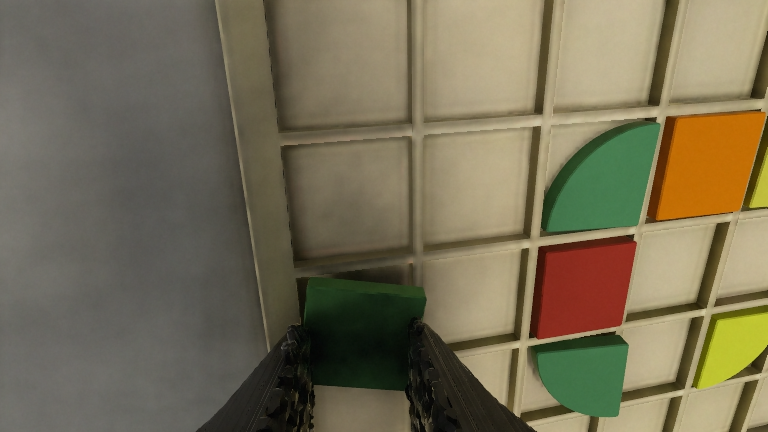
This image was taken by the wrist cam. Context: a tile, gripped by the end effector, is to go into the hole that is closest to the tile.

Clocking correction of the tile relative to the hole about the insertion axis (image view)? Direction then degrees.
CCW 10 deg
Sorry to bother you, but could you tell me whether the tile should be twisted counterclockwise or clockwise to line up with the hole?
Counterclockwise
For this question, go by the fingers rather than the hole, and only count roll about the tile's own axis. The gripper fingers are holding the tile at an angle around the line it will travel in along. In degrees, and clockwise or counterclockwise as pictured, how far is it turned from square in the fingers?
8 degrees, clockwise
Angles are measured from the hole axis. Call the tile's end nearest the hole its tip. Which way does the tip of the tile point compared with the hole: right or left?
Right
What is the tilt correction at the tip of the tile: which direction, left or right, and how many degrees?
Left, 8°
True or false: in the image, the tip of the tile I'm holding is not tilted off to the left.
True
